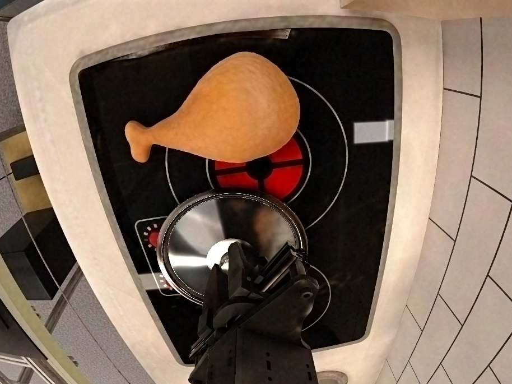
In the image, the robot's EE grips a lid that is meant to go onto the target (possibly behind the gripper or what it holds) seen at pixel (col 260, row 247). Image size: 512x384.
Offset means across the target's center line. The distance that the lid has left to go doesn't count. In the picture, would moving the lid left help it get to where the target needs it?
No
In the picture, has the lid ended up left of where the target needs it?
Yes
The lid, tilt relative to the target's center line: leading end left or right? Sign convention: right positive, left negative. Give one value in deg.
-1
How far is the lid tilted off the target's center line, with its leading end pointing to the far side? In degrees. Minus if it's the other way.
-1
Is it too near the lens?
No
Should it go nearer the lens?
Yes
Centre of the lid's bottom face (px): (232, 255)
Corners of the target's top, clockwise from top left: (75, 71), (392, 30), (364, 338), (183, 364)
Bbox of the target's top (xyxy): [75, 30, 392, 364]
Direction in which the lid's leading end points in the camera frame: [-0.10, -0.48, 0.87]
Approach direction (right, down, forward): [-0.09, -0.47, 0.88]
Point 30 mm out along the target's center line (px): (264, 276)
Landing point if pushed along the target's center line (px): (232, 251)
